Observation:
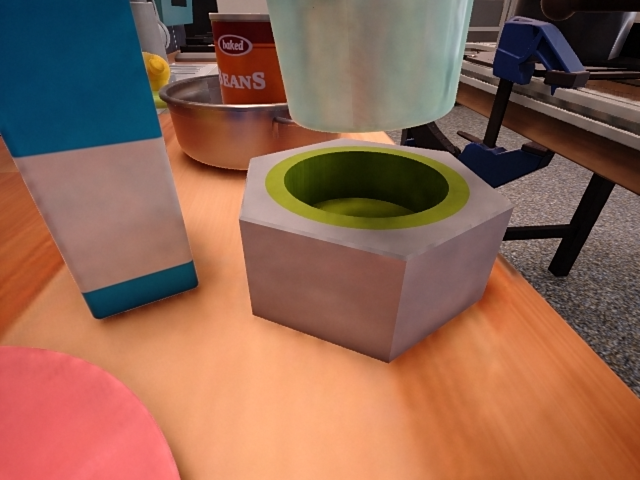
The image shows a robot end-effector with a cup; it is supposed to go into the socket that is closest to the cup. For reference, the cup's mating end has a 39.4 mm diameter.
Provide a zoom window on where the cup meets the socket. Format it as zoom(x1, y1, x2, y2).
zoom(180, 0, 550, 370)
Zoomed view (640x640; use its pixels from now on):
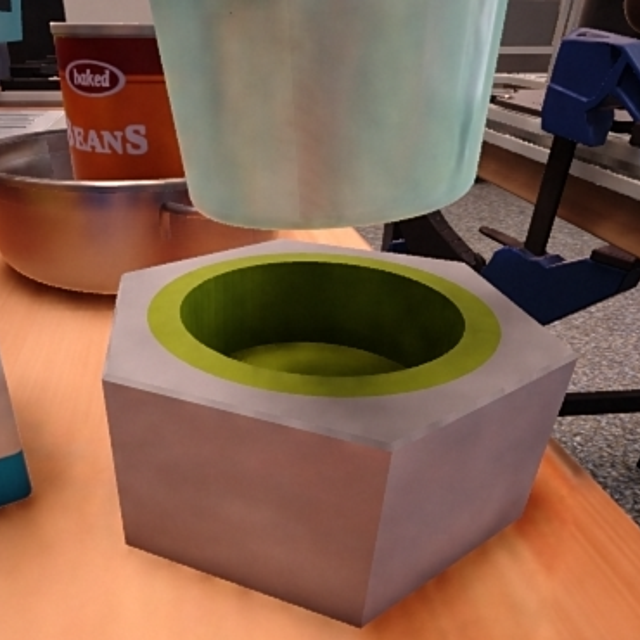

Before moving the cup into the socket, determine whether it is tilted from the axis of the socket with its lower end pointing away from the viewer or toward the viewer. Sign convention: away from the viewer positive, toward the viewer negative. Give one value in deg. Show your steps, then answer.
If it were straight, the cup would be seen about 77° from end-on
It's seen about 78° from end-on
Its rear end leans 78 - 77 = 1° away from the viewer, so its lower end points toward the viewer
=> -1

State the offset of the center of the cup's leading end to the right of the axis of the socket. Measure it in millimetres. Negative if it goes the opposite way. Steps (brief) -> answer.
Lower end at (327, 196), socket at (319, 307)
Gap along the axis ≈ 15.8 mm
Pushed straight in, it lands at (319, 305)
Its miss has a component of 0.5 px to the left
Scale that way ≈ 6.68 px/mm
Offset = 0.5 / 6.68 = 0.1 mm
=> -0.1

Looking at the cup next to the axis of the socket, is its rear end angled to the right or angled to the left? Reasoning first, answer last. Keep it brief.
Lower end at (327, 196)
20 mm back along its center line: (324, 21)
If it were straight, that would be at (342, 20)
The difference has a component of 17.0 px to the left
At about 8.52 px/mm, that's 17.0 / 8.52 = 2.0 mm
Its rear end leans asin(2.0 / 20) = 6° that way, so its lower end points to the right
=> Left
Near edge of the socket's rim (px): (313, 375)
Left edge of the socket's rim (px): (182, 299)
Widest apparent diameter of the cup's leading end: 279 px
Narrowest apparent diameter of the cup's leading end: 62 px
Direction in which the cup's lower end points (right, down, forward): [0.09, 0.85, 0.52]
